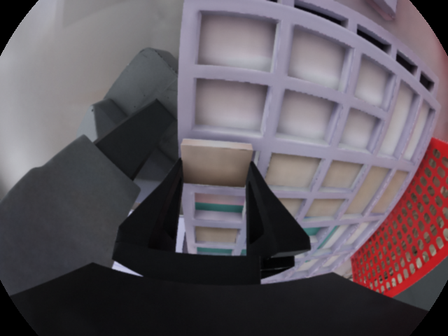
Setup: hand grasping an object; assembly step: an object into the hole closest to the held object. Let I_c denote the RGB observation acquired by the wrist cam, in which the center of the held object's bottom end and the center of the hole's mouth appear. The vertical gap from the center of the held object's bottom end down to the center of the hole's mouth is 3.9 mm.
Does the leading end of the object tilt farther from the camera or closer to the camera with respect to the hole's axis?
closer
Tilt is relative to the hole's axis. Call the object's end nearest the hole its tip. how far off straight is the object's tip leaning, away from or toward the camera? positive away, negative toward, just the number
-4°
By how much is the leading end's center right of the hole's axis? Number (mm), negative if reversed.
-7.1
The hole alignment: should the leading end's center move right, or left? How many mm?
right, 7.1 mm
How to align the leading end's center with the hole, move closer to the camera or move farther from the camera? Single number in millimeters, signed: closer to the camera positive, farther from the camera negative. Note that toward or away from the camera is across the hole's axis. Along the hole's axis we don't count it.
-10.7
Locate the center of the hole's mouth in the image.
(224, 169)
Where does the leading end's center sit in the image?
(215, 160)
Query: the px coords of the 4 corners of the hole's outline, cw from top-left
(191, 145), (260, 151), (251, 189), (192, 184)
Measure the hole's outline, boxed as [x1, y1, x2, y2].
[191, 145, 260, 189]
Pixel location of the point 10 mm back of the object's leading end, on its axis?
(215, 168)
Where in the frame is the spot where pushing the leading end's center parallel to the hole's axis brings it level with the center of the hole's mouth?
(216, 158)
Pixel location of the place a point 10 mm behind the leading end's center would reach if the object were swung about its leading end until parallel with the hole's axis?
(215, 167)
